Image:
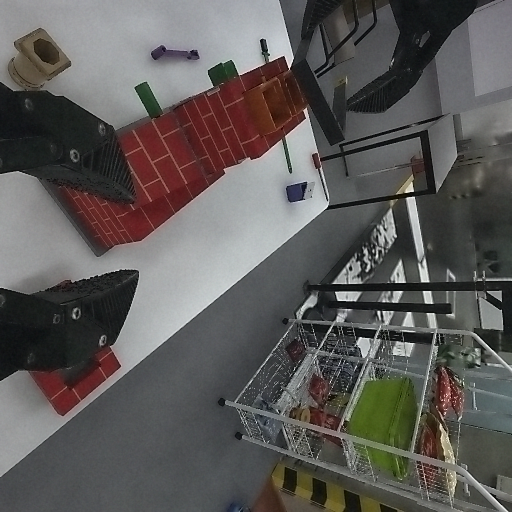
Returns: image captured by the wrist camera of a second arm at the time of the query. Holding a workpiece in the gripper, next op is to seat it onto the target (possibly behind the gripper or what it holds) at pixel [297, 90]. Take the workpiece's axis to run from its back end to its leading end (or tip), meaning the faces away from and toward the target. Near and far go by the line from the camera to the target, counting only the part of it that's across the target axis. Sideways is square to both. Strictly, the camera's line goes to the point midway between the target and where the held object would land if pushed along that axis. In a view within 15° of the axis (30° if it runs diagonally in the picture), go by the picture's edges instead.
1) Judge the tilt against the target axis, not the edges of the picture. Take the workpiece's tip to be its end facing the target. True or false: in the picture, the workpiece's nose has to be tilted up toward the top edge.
True
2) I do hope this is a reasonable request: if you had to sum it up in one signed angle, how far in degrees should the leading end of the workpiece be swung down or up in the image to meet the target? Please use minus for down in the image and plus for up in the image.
+7°
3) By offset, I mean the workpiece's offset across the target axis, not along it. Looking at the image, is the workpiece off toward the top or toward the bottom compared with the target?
It's off toward the top of the image.
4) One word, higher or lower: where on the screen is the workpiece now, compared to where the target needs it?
higher
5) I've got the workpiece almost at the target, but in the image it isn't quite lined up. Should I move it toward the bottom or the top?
bottom
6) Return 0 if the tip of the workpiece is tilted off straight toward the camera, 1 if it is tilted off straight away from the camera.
0
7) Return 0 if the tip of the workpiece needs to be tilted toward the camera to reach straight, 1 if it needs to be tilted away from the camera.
1
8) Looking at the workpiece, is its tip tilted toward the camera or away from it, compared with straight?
toward
